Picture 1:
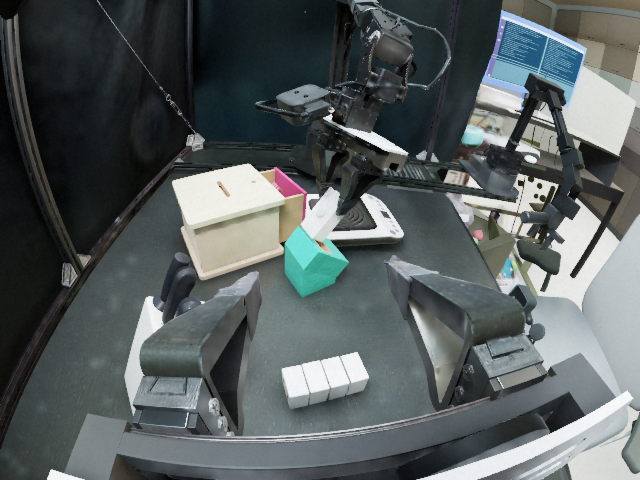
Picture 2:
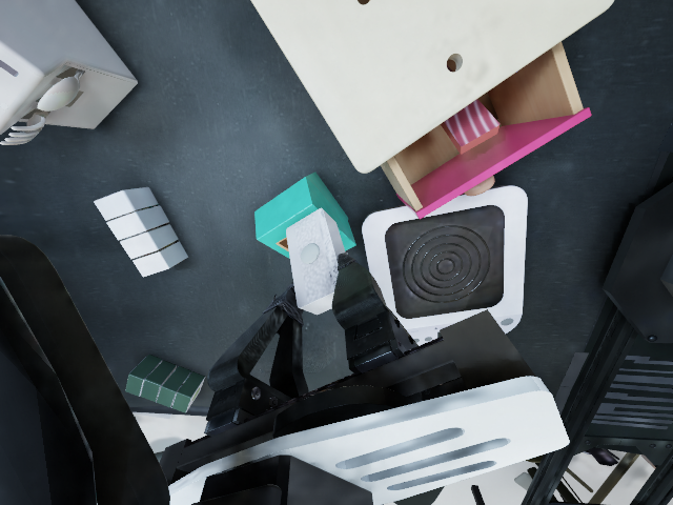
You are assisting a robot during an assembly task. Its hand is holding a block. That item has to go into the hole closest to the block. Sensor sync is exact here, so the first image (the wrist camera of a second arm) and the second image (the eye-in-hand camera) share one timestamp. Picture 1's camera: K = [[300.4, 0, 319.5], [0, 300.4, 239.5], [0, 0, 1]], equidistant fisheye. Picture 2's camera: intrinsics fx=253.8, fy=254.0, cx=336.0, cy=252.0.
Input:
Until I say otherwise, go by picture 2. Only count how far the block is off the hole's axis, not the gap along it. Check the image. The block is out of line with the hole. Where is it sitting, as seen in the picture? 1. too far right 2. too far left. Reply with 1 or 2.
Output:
1
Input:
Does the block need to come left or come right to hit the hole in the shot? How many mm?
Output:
Left, 9 mm
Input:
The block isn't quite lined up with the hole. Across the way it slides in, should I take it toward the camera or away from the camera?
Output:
away
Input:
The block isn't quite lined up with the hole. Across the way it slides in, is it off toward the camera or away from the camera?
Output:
toward
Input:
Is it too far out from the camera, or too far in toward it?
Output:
Too far in toward the camera, 18 mm.
